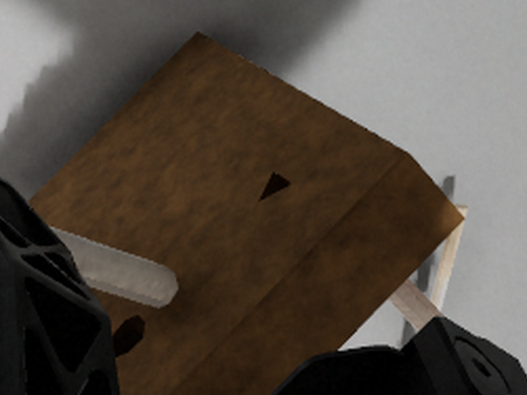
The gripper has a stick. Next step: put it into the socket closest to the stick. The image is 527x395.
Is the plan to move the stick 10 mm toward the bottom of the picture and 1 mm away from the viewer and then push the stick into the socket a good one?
No. Tilt the stick's back end 18 degrees toward the top of the picture and 17 degrees away from the viewer, pivoting on its leading end. Then make that move, and slide it straight in.
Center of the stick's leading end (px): [162, 287]
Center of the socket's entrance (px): [126, 336]
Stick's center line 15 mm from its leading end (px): [102, 267]
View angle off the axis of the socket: 58 degrees
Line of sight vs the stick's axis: 43 degrees
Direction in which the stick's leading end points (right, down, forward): [0.69, 0.33, 0.65]
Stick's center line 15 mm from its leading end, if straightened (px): [107, 232]
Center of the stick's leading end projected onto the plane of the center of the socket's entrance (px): [169, 294]
